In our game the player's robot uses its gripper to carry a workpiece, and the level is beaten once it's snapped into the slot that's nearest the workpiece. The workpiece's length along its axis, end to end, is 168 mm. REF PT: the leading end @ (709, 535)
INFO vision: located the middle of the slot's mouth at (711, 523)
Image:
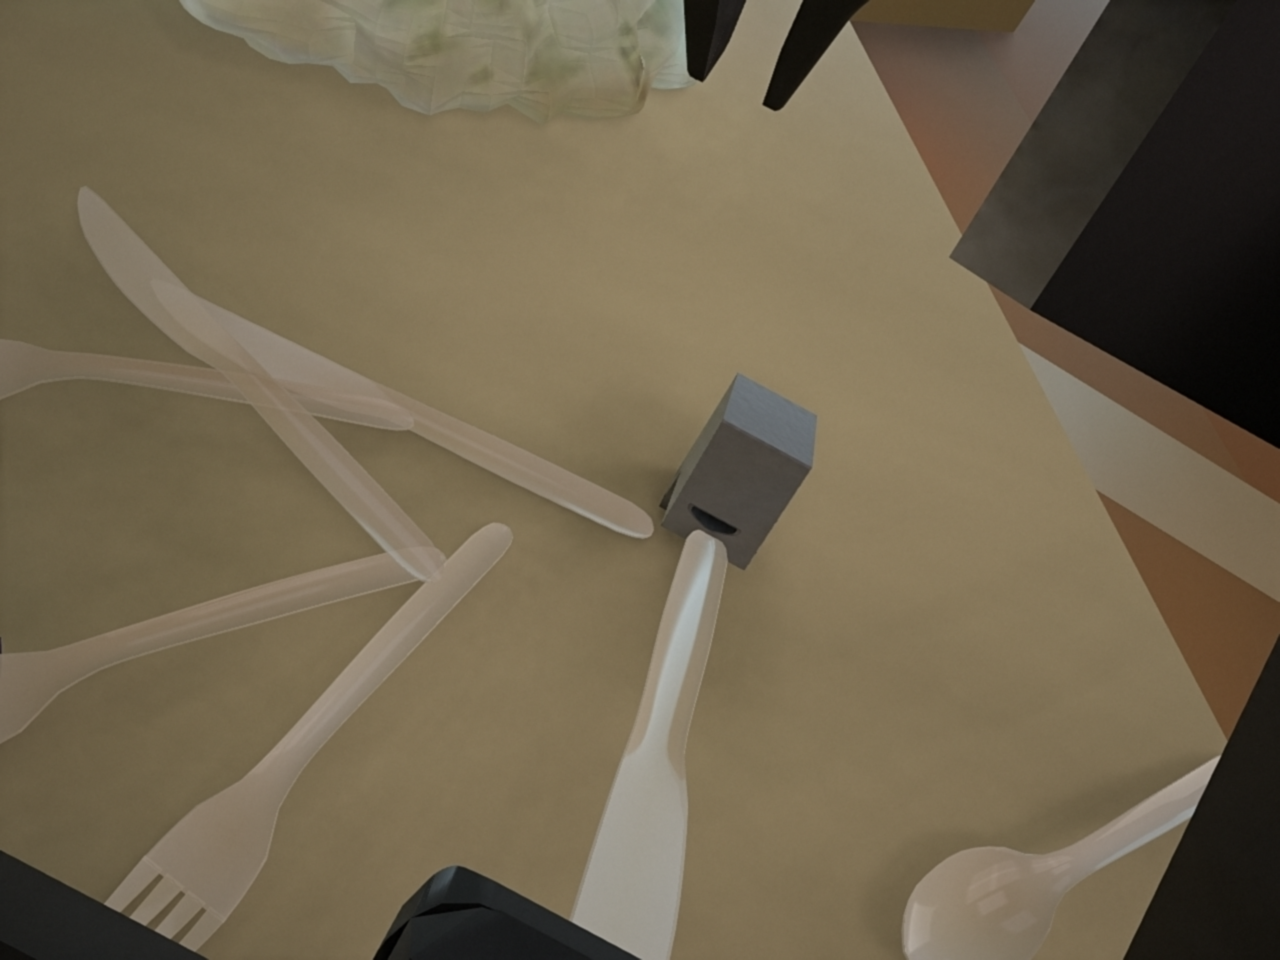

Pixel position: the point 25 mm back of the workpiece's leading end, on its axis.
(698, 582)

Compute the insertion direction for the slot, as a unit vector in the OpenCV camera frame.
[0.19, -0.42, 0.89]

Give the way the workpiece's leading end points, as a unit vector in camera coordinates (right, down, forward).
[0.17, -0.39, 0.91]

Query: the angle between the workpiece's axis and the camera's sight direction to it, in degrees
27°

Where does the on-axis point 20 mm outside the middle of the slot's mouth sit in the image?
(701, 560)

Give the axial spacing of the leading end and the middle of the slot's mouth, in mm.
0.6 mm

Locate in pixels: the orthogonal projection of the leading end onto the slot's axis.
(711, 524)

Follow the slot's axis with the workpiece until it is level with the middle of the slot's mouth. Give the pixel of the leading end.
(709, 534)

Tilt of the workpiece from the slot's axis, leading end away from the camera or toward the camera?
Away

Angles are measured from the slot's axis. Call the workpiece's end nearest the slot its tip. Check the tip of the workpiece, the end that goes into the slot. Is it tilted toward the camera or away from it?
Away from it

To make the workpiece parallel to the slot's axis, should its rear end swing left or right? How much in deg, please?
Left, 1°

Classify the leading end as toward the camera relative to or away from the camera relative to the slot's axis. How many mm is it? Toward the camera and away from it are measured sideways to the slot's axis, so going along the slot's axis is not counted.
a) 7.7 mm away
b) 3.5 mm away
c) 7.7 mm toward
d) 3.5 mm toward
b

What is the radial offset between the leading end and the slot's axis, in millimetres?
3.5 mm
